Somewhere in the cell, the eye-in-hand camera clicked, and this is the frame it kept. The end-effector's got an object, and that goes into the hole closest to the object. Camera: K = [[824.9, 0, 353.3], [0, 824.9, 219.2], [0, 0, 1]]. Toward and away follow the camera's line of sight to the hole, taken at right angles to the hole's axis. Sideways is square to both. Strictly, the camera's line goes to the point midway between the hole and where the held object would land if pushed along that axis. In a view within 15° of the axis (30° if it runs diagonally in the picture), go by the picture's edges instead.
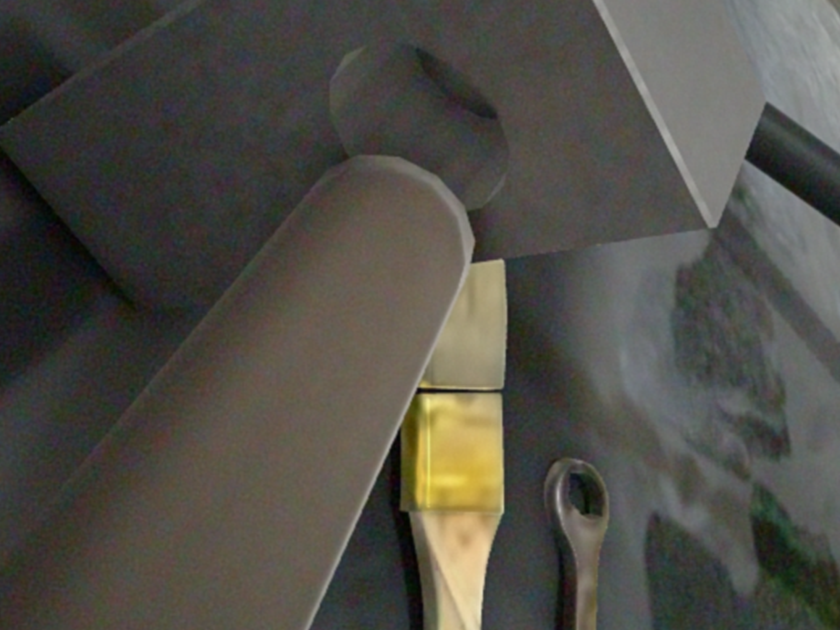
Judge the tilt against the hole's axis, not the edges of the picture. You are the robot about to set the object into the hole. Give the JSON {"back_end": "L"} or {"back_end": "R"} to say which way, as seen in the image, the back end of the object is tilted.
{"back_end": "R"}

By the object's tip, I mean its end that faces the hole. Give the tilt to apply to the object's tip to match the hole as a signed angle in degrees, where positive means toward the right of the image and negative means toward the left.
+5°

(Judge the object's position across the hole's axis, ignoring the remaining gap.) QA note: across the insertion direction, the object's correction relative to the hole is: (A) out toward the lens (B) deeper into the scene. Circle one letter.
A

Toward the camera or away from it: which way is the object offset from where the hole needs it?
Away

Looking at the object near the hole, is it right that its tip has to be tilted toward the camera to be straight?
Yes
